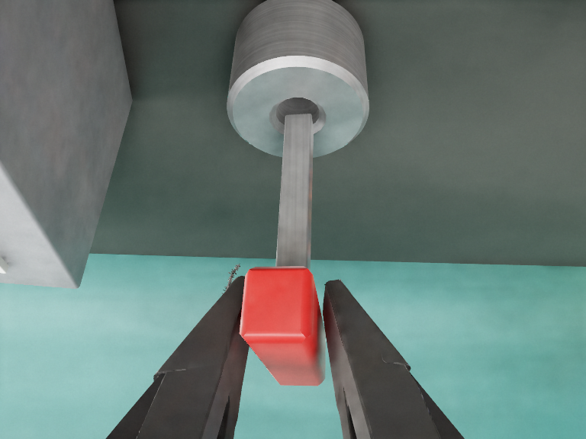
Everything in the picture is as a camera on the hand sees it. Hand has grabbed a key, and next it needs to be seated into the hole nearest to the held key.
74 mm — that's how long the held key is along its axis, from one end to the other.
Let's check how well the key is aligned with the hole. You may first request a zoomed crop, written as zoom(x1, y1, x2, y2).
zoom(230, 70, 370, 210)
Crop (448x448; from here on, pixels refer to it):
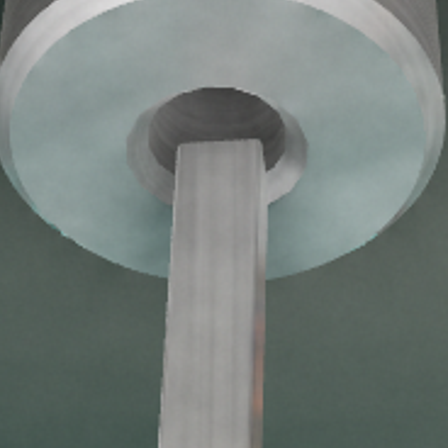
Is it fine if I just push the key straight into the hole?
Yes. It's lined up and straight, so slide it straight in.
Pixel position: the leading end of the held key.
[223, 165]
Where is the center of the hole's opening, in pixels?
[216, 153]
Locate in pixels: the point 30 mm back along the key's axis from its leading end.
[212, 429]
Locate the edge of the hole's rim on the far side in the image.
[215, 210]
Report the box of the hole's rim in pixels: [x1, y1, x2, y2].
[132, 91, 301, 210]
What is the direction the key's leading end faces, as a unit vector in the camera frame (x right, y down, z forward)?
[0.04, -0.87, 0.50]
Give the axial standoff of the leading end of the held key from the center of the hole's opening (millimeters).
1.2 mm
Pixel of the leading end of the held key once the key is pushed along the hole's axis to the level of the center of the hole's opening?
[223, 156]
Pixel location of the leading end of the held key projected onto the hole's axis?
[216, 163]
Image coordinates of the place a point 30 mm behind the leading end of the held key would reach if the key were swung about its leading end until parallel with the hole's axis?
[217, 426]
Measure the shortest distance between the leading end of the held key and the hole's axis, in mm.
0.8 mm
